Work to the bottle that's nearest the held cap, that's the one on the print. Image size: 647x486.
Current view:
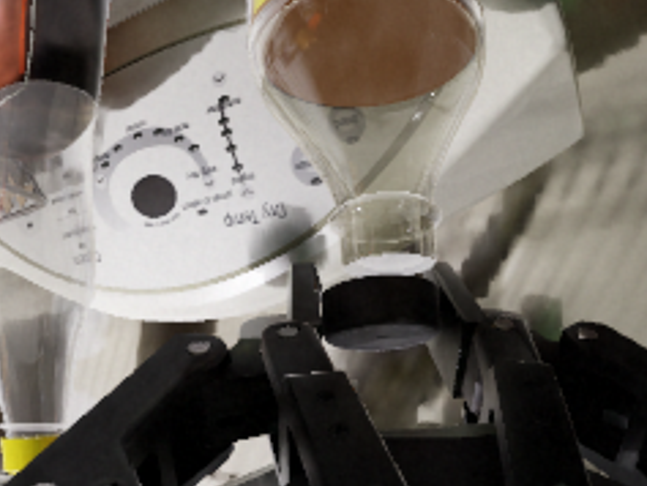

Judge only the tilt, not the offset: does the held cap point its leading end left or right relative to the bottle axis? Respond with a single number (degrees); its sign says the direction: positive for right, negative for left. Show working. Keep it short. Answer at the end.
Leading end at [379, 294]
10 mm back along its center line: [382, 332]
If it were straight, that would be at [382, 333]
The difference has a component of 0.1 px left
At about 3.96 px/mm, that's 0.1 / 3.96 = 0.0 mm
Its back end leans asin(0.0 / 10) = 0° that way
Final answer: 0
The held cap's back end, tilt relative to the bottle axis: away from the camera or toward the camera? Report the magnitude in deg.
Toward, 6 deg
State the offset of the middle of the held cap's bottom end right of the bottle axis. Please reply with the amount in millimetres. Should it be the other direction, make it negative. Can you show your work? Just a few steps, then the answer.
Leading end at [379, 294], bottle at [389, 267]
Gap along the axis ≈ 5.8 mm
Pushed straight on, it lands at [377, 272]
Its miss has a component of 12.2 px left
Scale that way ≈ 3.92 px/mm
Offset = 12.2 / 3.92 = 3.1 mm
Final answer: -3.1
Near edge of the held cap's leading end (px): [377, 274]
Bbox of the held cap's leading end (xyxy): [320, 273, 437, 312]
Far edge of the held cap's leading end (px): [381, 311]
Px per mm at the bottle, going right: 4.0
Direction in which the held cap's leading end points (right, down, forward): [-0.02, -0.92, 0.40]
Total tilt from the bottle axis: 6 deg
